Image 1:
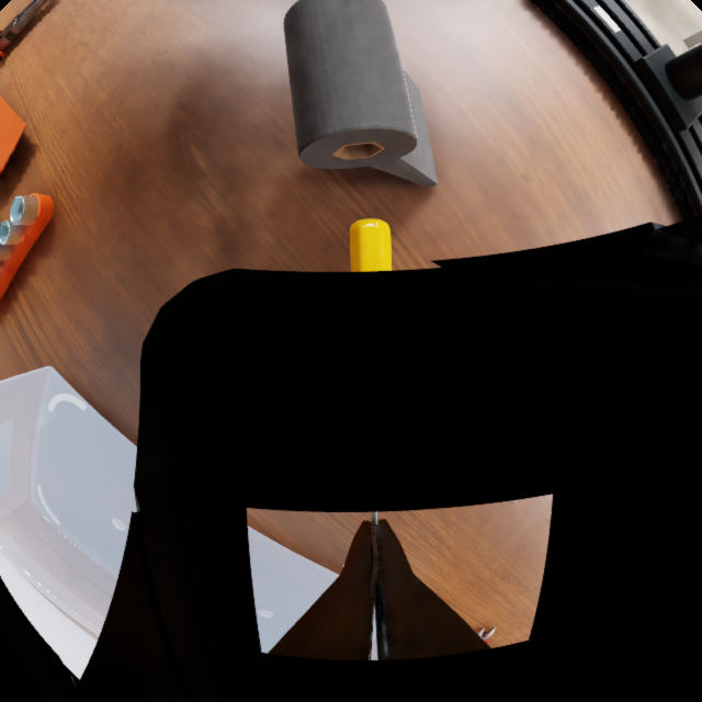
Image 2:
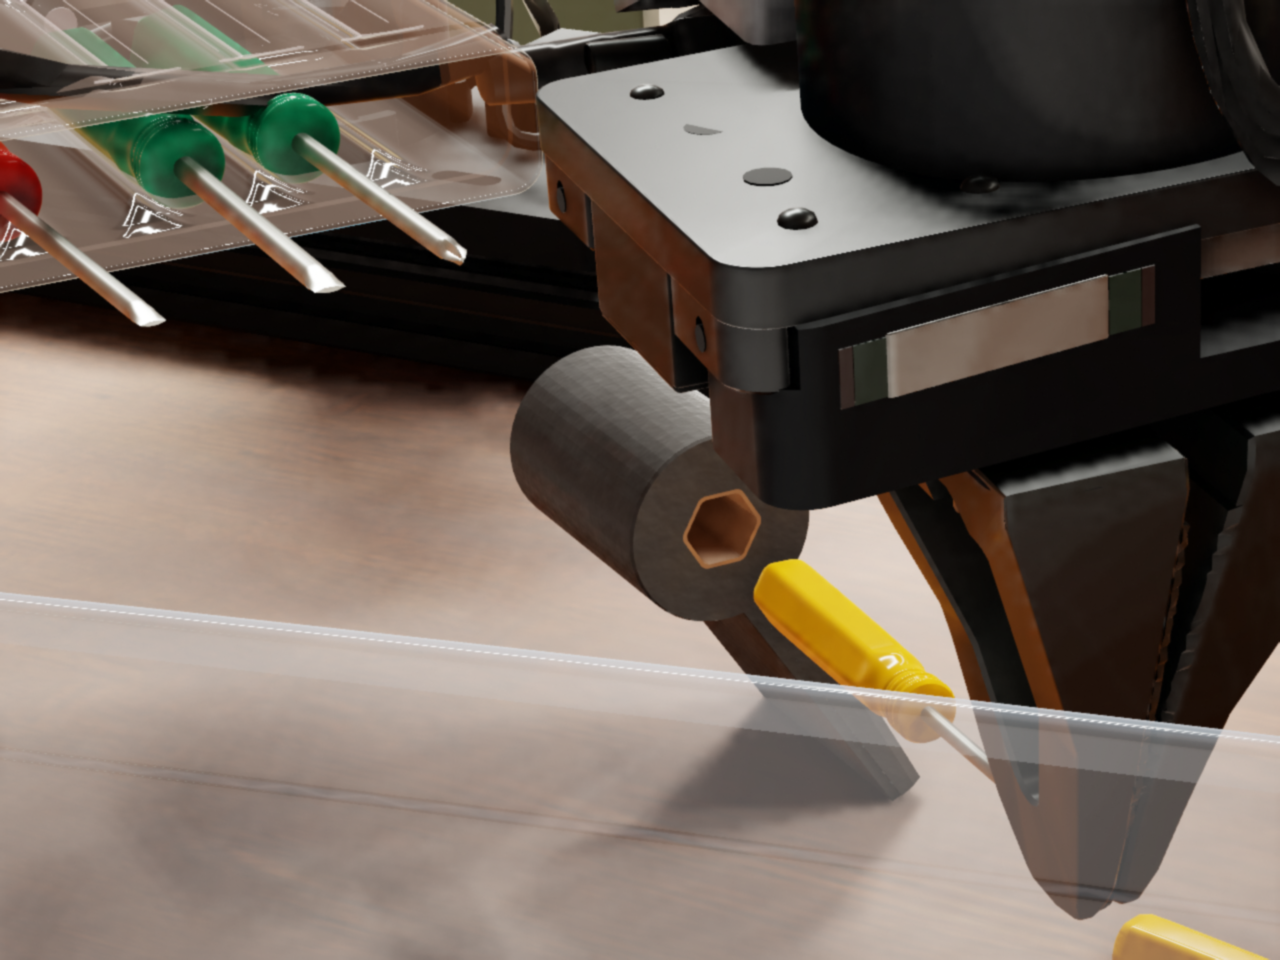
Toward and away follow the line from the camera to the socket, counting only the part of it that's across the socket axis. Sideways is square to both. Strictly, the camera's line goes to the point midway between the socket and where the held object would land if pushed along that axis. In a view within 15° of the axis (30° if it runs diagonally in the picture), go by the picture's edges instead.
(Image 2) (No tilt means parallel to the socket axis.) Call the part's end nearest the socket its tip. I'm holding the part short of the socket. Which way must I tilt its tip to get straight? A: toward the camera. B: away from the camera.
A

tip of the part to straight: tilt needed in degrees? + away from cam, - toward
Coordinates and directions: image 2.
-6°

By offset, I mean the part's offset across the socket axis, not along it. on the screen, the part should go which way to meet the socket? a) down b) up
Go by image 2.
b

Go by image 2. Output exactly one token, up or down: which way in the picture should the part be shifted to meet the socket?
up

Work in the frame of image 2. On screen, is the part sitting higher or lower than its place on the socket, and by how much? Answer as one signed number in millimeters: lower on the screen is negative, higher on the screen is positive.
-1.6 mm

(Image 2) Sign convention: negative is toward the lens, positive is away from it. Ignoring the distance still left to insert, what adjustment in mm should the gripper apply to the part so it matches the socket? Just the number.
-2.1

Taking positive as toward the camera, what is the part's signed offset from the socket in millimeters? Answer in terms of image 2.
-2.1 mm
